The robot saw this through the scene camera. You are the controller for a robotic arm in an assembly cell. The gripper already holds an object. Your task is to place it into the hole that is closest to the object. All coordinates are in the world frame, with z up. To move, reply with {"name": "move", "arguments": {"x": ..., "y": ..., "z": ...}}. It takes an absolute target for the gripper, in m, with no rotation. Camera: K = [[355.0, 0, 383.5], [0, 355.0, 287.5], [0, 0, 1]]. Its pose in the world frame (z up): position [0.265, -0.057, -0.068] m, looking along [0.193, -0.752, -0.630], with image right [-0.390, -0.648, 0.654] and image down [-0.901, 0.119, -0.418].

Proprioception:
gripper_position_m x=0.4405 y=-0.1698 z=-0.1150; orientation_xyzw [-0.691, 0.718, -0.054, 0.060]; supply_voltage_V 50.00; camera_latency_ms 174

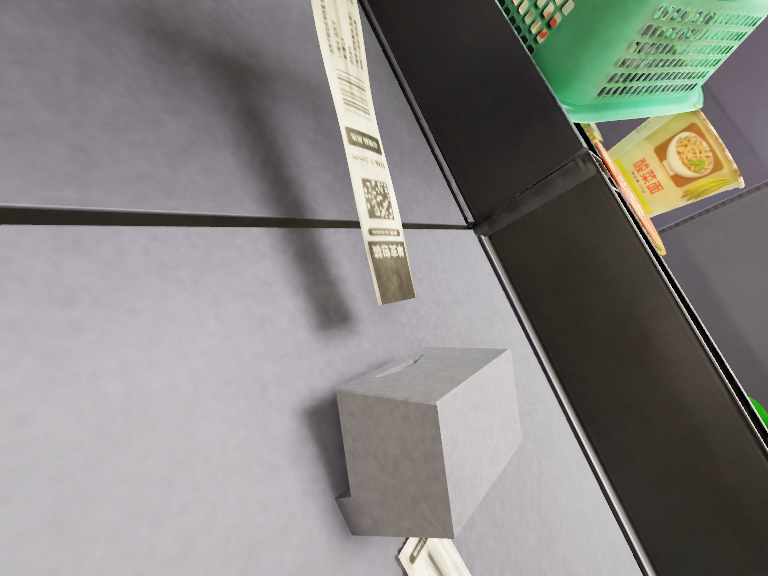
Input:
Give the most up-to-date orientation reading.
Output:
[-0.691, 0.718, -0.054, 0.060]

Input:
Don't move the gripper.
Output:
{"name": "move", "arguments": {"x": 0.4405, "y": -0.1698, "z": -0.1150}}
